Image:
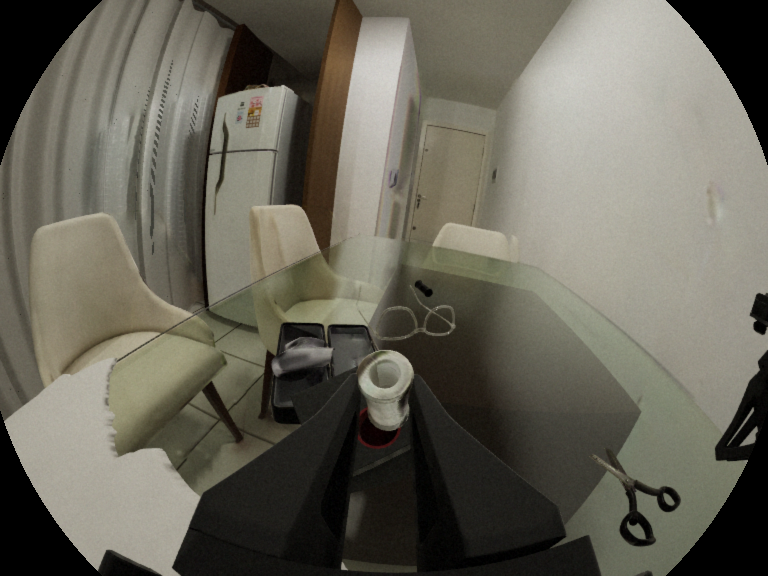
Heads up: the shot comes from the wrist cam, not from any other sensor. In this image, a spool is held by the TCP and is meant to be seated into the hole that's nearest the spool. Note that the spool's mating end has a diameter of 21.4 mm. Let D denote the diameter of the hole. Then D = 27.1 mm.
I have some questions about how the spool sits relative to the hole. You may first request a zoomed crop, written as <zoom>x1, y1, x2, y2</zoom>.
<zoom>320, 360, 430, 470</zoom>
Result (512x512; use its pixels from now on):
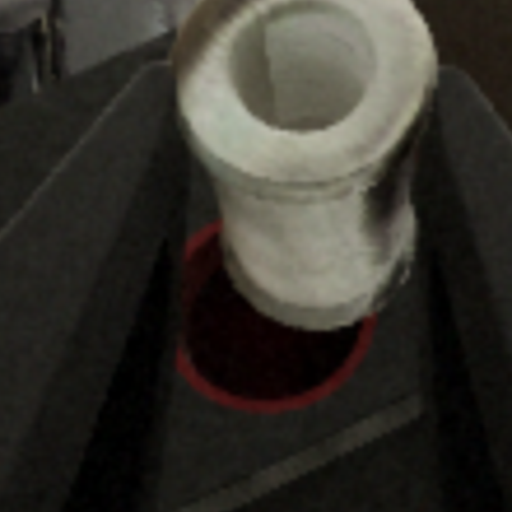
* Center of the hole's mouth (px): [266, 308]
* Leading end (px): [319, 240]
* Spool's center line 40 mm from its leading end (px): [300, 112]
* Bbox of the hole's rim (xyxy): [170, 219, 363, 400]
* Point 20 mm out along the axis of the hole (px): [254, 276]
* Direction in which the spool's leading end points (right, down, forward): [0.05, 0.66, 0.75]
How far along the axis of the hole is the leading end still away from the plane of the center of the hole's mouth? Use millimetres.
Can't tell exactly from nearly end-on: roughly 33 to 53 mm. A look from the side would help.
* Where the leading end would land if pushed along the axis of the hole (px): [329, 311]
